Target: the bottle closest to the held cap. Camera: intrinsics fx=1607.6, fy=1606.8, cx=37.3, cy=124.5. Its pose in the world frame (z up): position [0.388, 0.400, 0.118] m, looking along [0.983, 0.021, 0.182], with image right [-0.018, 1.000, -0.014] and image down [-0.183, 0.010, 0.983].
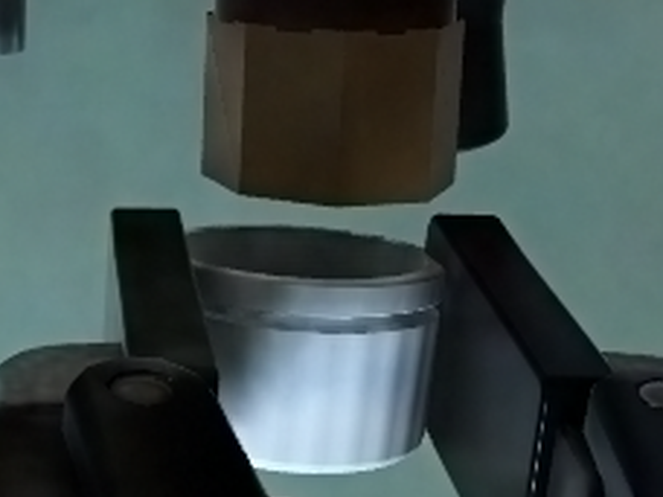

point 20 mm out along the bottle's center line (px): (317, 370)

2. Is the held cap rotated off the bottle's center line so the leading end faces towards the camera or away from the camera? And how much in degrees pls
away, 3°

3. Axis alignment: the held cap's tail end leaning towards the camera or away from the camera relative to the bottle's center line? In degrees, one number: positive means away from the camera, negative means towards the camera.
-3

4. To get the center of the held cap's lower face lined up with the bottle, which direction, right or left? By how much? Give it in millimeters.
right, 2.4 mm

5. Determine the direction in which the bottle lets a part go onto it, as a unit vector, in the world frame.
[0.00, 0.00, -1.00]
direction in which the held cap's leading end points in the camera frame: [0.04, -0.99, -0.13]

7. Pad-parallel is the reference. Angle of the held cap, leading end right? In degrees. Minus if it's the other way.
0

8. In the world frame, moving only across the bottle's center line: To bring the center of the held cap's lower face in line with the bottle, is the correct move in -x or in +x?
-x
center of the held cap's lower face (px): (298, 251)

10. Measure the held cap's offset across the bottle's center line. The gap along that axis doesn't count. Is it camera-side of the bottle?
No.

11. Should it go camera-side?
Yes.

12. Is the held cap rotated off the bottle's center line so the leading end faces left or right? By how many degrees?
right, 1°
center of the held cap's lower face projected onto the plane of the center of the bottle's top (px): (302, 168)
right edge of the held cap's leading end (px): (448, 261)

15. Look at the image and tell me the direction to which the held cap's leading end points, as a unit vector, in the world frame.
[0.06, 0.03, -1.00]

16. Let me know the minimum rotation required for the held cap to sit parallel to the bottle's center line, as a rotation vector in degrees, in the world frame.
[-1, 3, 0]
